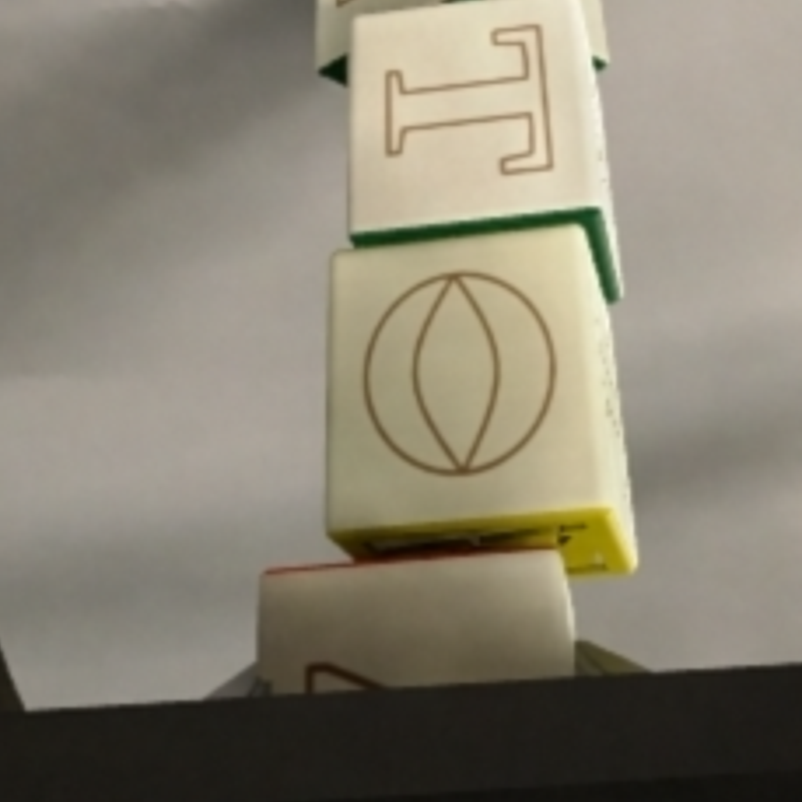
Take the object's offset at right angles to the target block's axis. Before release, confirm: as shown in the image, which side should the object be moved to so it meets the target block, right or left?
Right
